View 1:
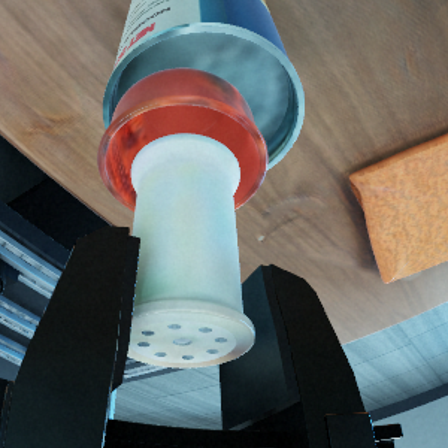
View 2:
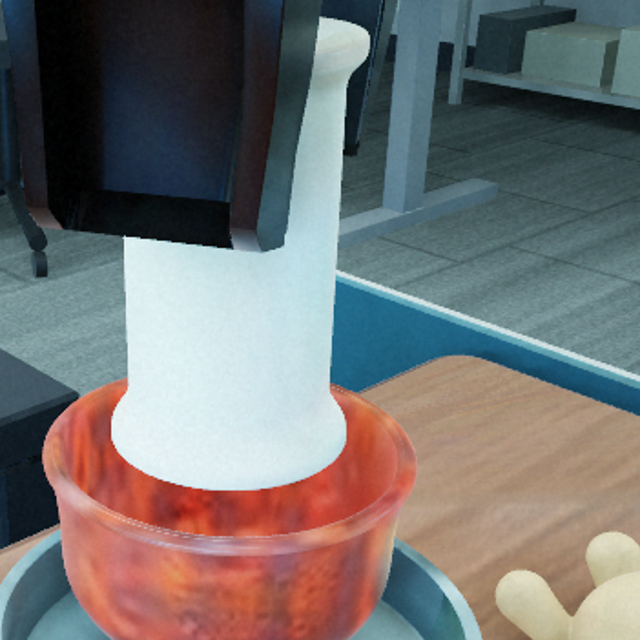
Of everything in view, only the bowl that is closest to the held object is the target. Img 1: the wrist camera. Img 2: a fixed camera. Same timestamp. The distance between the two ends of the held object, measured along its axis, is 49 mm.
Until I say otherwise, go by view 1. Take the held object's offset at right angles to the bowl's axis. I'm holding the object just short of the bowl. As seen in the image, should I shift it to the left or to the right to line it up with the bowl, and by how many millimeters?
To the left, 0.8 mm
